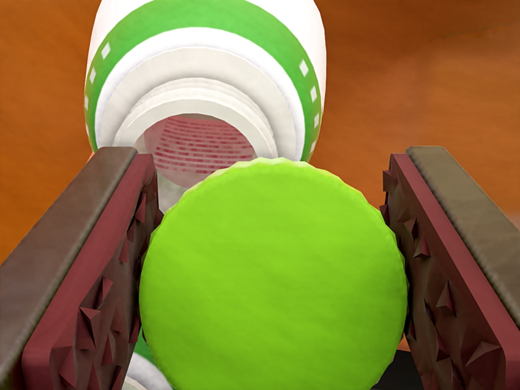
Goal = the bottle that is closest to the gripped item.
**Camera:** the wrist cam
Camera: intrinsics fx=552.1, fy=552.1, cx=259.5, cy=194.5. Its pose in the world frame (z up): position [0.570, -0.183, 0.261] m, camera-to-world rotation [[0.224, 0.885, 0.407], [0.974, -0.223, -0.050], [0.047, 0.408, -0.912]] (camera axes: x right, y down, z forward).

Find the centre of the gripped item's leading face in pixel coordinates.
(271, 270)
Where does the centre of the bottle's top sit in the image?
(194, 178)
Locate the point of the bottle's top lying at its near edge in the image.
(191, 97)
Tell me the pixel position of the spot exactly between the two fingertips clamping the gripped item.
(270, 206)
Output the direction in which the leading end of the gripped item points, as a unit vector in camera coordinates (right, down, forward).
[0.01, -0.07, 1.00]
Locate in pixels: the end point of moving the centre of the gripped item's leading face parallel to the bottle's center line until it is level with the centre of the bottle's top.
(266, 228)
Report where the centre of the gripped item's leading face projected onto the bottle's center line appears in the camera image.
(188, 214)
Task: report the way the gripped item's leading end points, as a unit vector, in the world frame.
[0.34, -0.03, -0.94]
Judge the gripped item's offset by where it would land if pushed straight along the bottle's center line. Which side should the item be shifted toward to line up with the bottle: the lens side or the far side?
the lens side
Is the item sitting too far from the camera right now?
Yes
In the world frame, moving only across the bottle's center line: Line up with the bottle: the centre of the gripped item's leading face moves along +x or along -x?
-x
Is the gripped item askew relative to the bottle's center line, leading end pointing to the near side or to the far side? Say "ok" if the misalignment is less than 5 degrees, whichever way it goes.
Far side
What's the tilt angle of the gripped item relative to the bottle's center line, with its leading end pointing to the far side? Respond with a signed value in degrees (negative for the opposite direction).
20
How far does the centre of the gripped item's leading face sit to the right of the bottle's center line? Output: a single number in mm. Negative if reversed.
11.2
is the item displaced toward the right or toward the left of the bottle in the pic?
toward the right
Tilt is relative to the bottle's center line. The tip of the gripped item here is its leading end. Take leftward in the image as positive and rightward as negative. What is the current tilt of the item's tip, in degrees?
-3°
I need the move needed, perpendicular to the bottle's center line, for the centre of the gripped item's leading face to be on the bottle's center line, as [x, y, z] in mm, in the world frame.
[-11.1, -8.8, 0.0]
